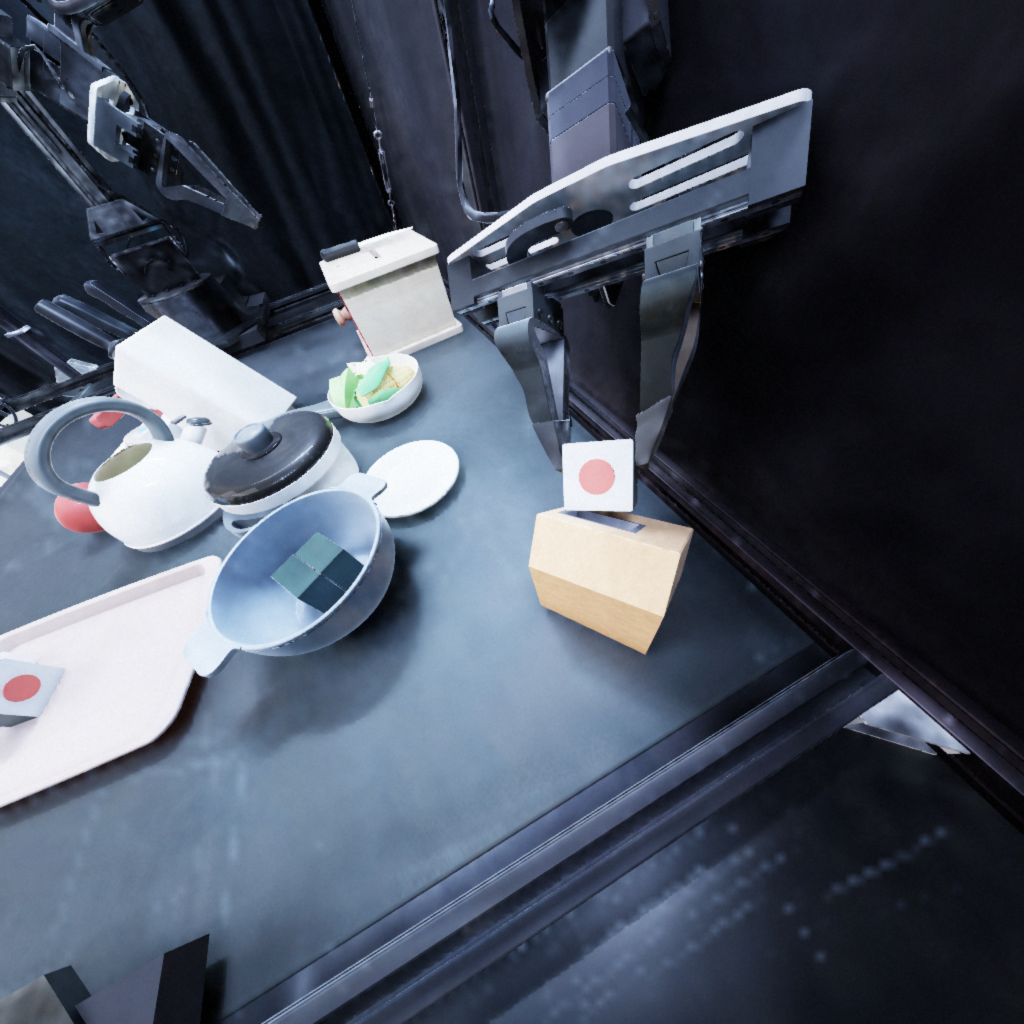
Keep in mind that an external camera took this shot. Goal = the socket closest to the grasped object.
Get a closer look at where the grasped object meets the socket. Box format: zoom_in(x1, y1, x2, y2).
zoom_in(530, 430, 660, 560)
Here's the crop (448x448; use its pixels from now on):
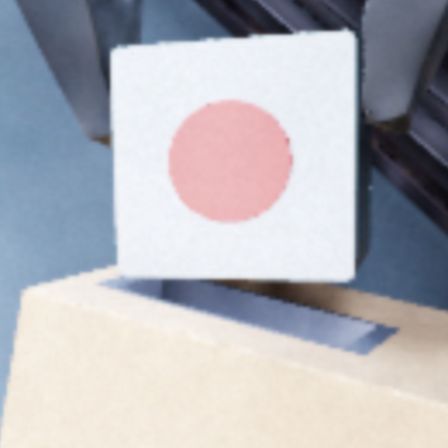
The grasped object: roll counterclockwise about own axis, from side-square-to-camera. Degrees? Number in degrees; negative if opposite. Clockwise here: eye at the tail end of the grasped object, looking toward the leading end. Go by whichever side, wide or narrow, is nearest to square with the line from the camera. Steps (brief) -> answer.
Across its leading end, its midline runs from (136, 264) to (363, 268)
Square to the camera, that would run from (131, 269) to (363, 263)
So it's rolled about 12° clockwise
Answer: -12
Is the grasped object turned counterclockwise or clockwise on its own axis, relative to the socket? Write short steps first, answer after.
Across its leading end, its midline runs from (136, 264) to (363, 268)
Matched to the socket, that would run from (140, 262) to (360, 271)
So it's rolled about 7° counterclockwise
Answer: Counterclockwise
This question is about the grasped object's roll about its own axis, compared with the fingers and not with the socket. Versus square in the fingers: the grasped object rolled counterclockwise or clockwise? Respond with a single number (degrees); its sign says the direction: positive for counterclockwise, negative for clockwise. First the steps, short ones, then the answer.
Across its leading end, its midline runs from (136, 264) to (363, 268)
Square in the fingers, that would run from (138, 263) to (361, 270)
So it's rolled about 5° counterclockwise
Answer: 5
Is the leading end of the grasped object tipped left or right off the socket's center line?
Right
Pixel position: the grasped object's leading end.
(244, 266)
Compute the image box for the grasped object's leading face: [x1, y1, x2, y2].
[117, 253, 370, 281]
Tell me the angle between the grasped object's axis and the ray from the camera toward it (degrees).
79
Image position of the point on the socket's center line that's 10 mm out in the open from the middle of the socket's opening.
(258, 246)
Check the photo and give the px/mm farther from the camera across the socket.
1.3
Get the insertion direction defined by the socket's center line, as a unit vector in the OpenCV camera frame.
[-0.14, 0.96, 0.23]
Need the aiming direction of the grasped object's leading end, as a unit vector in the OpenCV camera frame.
[0.07, 0.98, 0.19]
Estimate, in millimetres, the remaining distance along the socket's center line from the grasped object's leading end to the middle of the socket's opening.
6.3 mm
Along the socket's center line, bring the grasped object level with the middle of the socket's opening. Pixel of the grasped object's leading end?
(236, 304)
